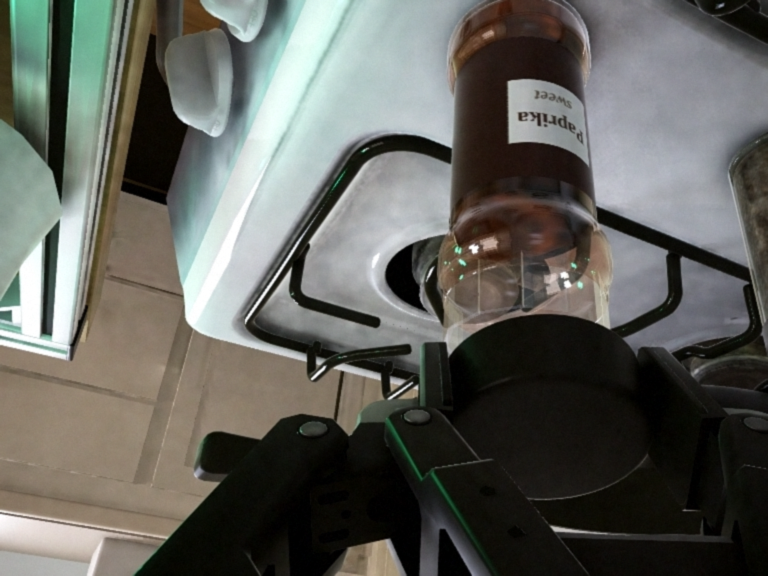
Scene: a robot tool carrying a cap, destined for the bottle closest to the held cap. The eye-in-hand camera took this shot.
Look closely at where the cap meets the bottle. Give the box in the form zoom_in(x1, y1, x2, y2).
zoom_in(380, 196, 760, 576)
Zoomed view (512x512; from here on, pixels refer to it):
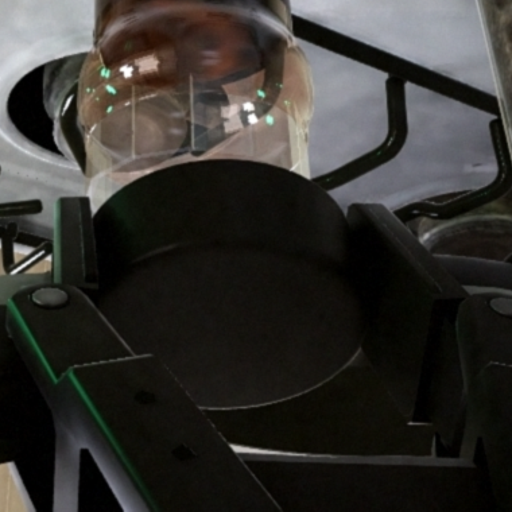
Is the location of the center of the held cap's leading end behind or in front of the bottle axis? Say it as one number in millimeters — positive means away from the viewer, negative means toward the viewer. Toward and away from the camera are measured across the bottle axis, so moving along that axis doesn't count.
0
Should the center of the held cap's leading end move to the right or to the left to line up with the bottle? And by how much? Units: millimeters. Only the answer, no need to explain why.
3 mm left
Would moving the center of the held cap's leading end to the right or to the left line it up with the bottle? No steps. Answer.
Left
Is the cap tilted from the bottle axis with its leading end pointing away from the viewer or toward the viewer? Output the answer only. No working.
Away
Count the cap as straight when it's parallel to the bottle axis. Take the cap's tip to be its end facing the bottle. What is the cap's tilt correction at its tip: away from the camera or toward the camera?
The tip needs 18° toward the camera.
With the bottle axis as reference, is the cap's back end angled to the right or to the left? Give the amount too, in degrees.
4° right
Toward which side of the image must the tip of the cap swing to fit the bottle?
Right
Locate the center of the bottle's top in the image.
(195, 200)
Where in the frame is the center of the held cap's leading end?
(213, 253)
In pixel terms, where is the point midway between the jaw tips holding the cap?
(211, 241)
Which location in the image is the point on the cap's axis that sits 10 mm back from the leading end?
(218, 294)
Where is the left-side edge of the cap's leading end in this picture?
(82, 259)
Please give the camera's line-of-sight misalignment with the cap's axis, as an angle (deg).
49
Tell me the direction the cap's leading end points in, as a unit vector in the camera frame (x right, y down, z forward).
[0.08, -0.66, 0.75]
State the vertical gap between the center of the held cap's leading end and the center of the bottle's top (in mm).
11
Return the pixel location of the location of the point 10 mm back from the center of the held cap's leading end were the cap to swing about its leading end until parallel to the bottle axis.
(215, 303)
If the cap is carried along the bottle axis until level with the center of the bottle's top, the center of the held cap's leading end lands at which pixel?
(211, 199)
